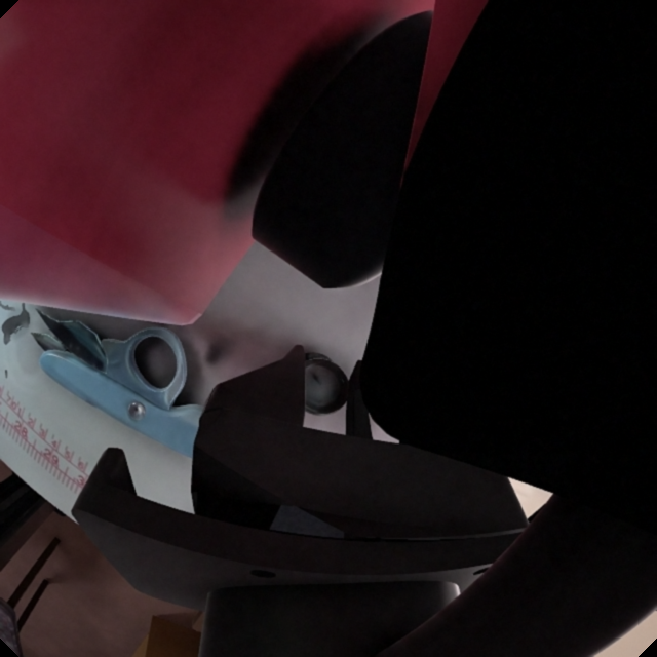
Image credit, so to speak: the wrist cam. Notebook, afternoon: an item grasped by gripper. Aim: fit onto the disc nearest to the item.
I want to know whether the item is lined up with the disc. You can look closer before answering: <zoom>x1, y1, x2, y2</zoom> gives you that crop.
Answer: <zoom>250, 320, 360, 430</zoom>
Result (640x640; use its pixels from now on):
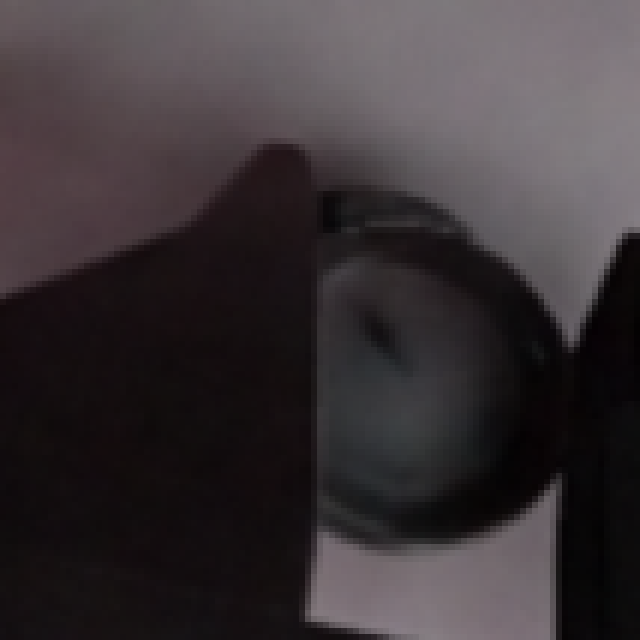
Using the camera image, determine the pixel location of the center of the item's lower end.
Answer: (405, 391)
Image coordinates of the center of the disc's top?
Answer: (362, 360)
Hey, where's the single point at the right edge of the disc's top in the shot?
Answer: (525, 353)
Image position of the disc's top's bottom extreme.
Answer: (364, 526)
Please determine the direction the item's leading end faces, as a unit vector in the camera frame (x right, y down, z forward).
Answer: [-0.26, 0.48, 0.84]
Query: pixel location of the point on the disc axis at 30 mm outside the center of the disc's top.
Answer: (461, 424)
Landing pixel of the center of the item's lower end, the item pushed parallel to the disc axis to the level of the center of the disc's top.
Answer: (359, 361)
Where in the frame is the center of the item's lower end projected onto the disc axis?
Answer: (409, 390)
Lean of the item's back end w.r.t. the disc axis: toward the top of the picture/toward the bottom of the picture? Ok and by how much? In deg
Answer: Up, 28°
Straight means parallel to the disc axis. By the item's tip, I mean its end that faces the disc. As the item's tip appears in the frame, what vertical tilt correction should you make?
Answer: Tip tilted up
